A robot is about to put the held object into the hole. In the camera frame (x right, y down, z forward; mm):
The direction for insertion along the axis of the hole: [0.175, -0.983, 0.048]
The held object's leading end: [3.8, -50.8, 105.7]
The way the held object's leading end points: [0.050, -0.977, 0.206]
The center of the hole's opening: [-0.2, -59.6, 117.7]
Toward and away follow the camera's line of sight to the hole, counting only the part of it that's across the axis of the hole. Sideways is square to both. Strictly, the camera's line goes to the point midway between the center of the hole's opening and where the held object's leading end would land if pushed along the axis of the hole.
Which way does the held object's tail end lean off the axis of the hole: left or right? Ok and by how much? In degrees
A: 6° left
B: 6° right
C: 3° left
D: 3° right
B
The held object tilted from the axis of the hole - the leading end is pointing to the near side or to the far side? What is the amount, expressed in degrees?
10° to the far side
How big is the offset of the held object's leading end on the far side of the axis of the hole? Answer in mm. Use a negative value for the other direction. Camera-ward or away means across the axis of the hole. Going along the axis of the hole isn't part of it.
-12
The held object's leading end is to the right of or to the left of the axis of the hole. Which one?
Right
